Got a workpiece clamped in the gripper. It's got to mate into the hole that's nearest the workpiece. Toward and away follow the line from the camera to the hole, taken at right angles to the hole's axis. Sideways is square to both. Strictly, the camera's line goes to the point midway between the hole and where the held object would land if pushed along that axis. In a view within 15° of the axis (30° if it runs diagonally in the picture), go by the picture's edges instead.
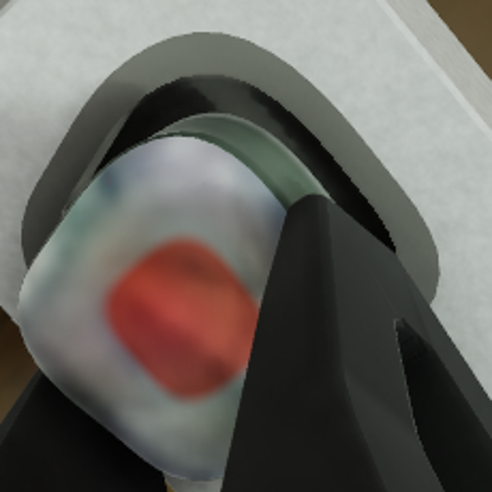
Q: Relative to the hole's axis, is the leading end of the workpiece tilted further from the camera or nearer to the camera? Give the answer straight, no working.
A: further
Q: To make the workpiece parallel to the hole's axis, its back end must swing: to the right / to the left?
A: right
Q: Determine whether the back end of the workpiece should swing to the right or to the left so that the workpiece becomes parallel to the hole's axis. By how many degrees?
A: 7 degrees right
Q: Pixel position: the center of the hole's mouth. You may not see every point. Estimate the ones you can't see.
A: (220, 244)
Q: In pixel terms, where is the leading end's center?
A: (223, 275)
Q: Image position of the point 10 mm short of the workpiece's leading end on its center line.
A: (195, 307)
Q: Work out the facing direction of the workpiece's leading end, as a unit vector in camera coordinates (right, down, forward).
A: [0.27, -0.21, 0.94]
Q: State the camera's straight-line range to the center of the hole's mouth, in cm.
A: 11.3 cm
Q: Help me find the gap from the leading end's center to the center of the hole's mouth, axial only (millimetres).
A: 6
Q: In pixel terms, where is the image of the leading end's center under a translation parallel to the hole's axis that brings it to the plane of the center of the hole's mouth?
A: (234, 253)
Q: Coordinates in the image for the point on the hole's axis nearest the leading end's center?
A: (208, 266)
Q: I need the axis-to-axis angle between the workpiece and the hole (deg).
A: 9
